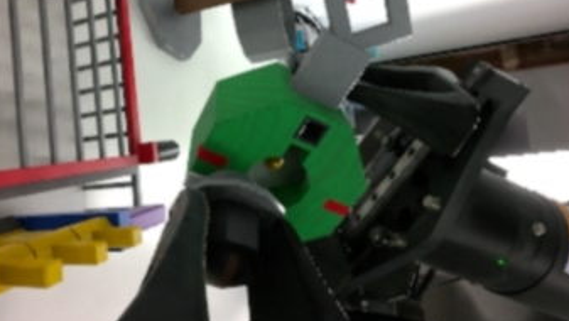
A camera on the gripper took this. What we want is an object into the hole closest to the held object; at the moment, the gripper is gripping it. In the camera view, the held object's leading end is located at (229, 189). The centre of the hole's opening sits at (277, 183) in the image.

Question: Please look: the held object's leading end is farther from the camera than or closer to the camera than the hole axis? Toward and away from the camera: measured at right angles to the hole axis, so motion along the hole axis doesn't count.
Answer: closer
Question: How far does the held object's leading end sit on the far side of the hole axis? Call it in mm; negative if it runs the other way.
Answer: -2
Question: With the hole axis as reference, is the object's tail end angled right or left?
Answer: left
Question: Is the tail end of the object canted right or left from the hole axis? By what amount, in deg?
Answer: left, 4°
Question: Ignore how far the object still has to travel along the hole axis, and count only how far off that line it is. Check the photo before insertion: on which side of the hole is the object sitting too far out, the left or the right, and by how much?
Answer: The left, 19 mm
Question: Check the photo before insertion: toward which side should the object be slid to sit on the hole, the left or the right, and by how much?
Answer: The right, 19 mm
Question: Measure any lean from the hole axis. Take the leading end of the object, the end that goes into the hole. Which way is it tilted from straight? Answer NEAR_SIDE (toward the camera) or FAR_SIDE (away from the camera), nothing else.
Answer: NEAR_SIDE
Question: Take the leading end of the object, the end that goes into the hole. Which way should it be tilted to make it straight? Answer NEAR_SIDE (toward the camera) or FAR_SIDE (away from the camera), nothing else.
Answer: FAR_SIDE
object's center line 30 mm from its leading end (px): (223, 260)
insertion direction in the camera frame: [0.00, -0.46, 0.89]
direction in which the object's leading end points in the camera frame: [0.05, -0.61, 0.79]
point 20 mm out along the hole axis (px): (283, 219)
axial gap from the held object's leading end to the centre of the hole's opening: 4 mm
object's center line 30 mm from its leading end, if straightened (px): (229, 249)
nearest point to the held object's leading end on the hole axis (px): (278, 189)
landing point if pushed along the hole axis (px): (229, 183)
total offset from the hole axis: 19 mm
